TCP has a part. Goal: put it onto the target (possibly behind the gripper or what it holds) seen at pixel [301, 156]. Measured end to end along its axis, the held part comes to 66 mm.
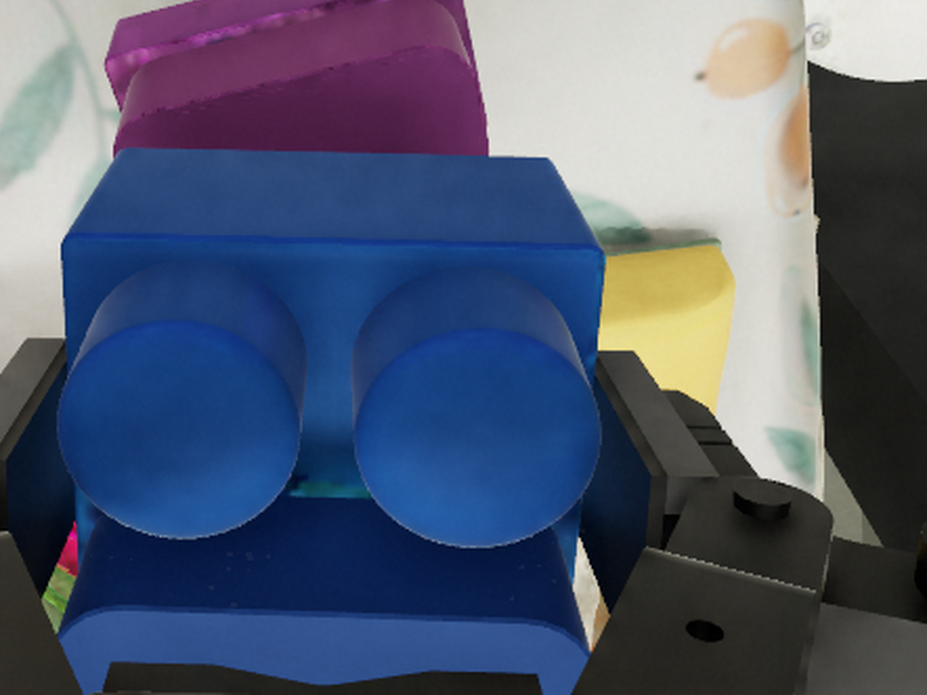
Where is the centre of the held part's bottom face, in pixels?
(329, 351)
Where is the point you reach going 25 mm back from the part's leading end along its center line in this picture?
(327, 437)
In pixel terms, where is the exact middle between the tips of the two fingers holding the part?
(326, 419)
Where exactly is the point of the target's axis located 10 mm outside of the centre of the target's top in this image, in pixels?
(303, 187)
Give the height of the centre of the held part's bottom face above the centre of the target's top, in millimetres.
23.4 mm
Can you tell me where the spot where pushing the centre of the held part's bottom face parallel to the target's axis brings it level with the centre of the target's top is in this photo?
(324, 266)
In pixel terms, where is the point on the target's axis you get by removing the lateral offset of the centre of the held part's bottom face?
(305, 233)
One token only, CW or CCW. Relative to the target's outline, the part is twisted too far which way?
CW
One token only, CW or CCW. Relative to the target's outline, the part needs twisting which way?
CCW
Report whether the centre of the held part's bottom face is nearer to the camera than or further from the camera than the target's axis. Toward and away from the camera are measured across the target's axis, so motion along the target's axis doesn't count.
Further
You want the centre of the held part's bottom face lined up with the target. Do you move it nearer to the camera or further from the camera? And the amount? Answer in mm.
Nearer, 20.9 mm
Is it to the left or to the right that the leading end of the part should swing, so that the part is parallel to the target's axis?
Left
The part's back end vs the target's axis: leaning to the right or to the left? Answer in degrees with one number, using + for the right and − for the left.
-3
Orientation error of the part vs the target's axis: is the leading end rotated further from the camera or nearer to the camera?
Further
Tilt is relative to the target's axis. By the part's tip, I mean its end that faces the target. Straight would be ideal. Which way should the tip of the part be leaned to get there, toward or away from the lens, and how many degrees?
Toward the lens, 11°
